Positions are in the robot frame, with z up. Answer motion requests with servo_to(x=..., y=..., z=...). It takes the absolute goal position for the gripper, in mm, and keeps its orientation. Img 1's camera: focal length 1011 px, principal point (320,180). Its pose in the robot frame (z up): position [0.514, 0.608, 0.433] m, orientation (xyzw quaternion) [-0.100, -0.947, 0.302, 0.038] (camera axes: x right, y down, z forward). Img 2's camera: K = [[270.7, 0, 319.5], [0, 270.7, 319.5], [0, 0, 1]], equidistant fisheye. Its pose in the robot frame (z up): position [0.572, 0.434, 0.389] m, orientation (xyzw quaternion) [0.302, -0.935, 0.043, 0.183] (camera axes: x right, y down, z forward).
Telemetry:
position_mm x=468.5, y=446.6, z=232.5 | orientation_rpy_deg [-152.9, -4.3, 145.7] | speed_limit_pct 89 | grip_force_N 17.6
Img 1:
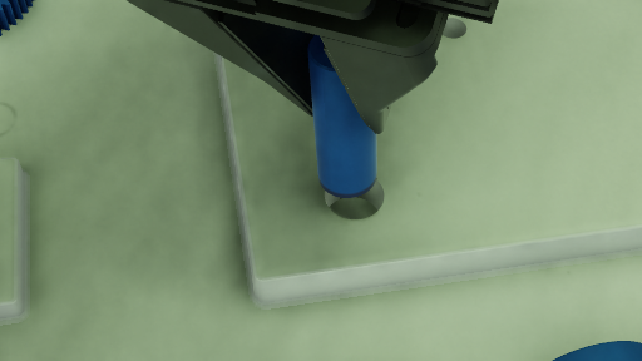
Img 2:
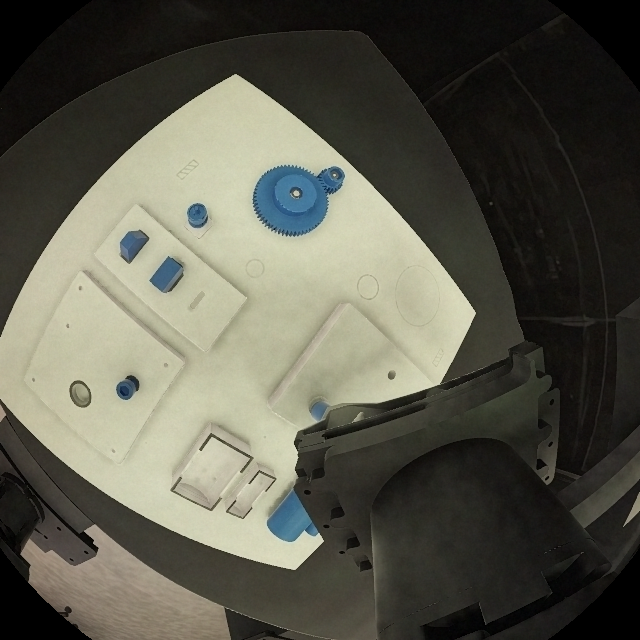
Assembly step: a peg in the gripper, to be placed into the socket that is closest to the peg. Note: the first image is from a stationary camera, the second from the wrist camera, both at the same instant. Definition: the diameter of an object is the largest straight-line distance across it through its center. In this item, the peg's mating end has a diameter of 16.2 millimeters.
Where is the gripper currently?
x=468.5, y=446.6, z=232.5

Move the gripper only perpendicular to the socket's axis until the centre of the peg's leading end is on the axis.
servo_to(x=465.9, y=445.3, z=232.5)
